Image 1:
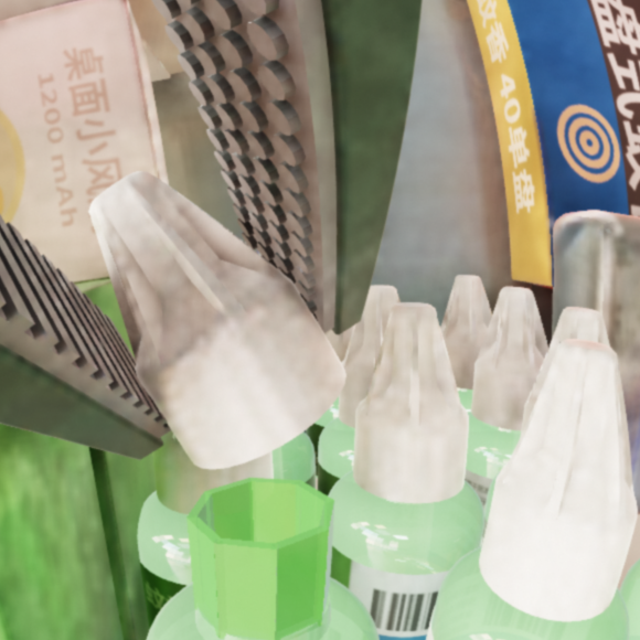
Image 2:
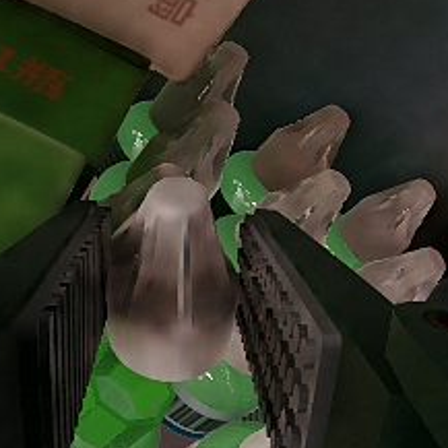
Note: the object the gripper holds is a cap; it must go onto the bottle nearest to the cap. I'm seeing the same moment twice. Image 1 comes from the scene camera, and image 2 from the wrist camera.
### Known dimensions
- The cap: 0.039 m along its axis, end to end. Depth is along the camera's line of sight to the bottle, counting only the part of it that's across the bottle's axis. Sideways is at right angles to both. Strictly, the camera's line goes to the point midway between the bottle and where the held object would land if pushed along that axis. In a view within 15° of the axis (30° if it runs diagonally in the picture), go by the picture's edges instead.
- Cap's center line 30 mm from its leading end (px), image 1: (153, 240)
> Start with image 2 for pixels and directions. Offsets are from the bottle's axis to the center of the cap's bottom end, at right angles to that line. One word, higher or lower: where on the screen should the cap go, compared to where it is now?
lower
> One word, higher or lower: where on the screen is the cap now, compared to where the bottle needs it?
higher
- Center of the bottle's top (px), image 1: (262, 509)
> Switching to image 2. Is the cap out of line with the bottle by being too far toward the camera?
No
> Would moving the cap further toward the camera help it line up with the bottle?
Yes
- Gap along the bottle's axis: 11.1 mm
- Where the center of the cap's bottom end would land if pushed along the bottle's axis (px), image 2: (146, 350)
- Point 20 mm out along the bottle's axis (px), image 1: (255, 370)
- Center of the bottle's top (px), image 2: (132, 382)
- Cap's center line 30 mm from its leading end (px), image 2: (176, 231)
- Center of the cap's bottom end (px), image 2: (170, 327)
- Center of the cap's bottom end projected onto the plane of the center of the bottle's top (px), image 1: (269, 479)
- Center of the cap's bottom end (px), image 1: (266, 412)
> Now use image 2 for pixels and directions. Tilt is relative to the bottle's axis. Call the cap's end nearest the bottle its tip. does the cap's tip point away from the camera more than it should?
yes
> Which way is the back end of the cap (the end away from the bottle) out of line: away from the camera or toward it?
Toward it
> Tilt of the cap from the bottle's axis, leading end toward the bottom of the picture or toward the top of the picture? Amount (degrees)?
Down, 22°
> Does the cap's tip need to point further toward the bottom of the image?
No
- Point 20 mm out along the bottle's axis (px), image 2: (176, 339)
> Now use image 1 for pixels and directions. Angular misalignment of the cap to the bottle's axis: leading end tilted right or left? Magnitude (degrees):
Right, 26°
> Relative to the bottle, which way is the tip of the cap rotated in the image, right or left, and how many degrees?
Right, 26 degrees
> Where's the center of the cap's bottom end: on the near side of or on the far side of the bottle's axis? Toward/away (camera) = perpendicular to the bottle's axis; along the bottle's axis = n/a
Far side
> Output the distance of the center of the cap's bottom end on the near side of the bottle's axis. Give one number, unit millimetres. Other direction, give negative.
-9.6
